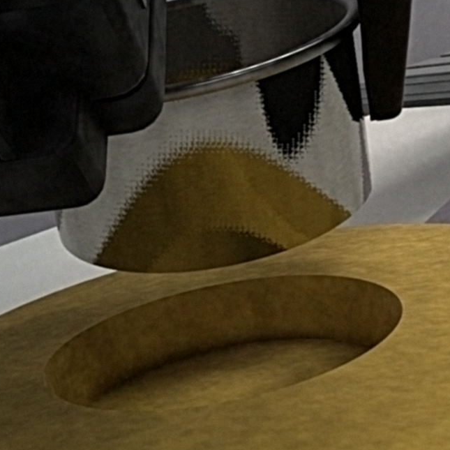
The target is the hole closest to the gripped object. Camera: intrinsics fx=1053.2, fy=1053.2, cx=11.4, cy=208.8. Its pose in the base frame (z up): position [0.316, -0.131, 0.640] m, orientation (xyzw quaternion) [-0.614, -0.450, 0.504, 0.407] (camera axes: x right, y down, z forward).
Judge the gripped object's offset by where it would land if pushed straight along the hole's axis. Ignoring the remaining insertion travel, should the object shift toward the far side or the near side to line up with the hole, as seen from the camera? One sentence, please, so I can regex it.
It should shift toward the near side.
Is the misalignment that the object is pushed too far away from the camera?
Yes
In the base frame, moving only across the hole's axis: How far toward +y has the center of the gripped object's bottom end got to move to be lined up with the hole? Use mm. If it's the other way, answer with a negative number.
-11.5
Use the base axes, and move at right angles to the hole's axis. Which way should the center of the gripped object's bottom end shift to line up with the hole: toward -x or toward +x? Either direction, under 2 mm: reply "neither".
+x
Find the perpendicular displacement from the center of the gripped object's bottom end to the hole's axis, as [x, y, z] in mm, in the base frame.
[28.4, -11.5, 0.0]
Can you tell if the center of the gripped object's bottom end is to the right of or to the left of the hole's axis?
right
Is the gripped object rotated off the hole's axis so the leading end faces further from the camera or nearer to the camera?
further
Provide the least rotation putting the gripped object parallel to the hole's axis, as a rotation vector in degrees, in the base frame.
[-1, -12, 0]
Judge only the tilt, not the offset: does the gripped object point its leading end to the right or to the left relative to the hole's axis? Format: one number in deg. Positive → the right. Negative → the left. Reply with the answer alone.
-2
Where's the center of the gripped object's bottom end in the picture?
(210, 199)
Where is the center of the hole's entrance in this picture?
(215, 334)
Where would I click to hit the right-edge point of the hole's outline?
(397, 297)
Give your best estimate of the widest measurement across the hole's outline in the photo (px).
366
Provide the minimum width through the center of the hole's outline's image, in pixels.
116
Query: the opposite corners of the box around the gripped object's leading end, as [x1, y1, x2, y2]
[59, 139, 372, 273]
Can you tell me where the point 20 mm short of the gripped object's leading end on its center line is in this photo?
(192, 110)
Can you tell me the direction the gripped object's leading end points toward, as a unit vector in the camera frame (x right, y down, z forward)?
[0.24, 0.90, 0.35]
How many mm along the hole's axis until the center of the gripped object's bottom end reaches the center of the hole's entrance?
19.3 mm
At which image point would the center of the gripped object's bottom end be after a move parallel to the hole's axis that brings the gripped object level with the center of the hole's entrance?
(230, 285)
